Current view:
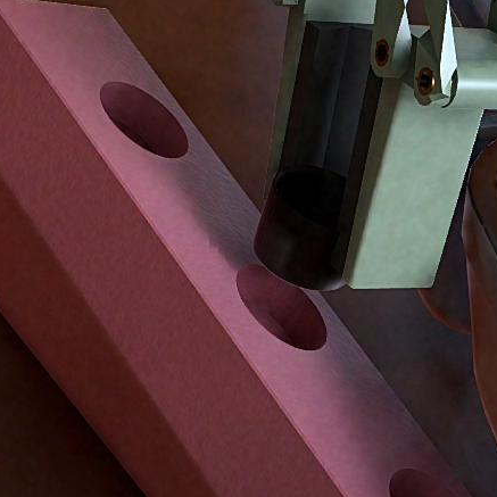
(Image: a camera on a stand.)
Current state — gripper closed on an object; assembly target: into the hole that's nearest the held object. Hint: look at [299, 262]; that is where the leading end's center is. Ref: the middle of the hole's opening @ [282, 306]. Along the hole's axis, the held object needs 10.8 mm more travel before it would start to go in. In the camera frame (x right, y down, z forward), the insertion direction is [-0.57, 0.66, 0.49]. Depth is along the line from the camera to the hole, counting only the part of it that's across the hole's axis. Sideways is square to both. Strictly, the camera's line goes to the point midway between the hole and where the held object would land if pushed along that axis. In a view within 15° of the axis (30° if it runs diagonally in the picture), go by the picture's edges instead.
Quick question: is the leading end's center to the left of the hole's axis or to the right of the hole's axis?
Left
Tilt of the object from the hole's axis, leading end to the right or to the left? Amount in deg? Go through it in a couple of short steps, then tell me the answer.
Leading end at [299, 262]
10 mm back along its center line: [314, 229]
If it were straight, that would be at [324, 235]
The difference has a component of 11.1 px to the left
At about 4.11 px/mm, that's 11.1 / 4.11 = 2.7 mm
Its back end leans asin(2.7 / 10) = 16° that way, so its leading end points to the right
So: 16° right
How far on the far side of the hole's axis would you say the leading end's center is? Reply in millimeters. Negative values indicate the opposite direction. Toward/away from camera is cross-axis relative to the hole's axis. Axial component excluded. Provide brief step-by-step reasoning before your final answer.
Leading end at [299, 262], hole at [282, 306]
Gap along the axis ≈ 10.8 mm
Pushed straight in, it lands at [273, 290]
Its miss has a component of 5.8 px further from the camera
Scale that way ≈ 1.88 px/mm
Offset = 5.8 / 1.88 = 3.1 mm
So: 3.1
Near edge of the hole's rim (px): [263, 327]
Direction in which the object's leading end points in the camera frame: [-0.32, 0.79, 0.53]
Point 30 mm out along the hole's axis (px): [357, 225]
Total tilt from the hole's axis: 16°
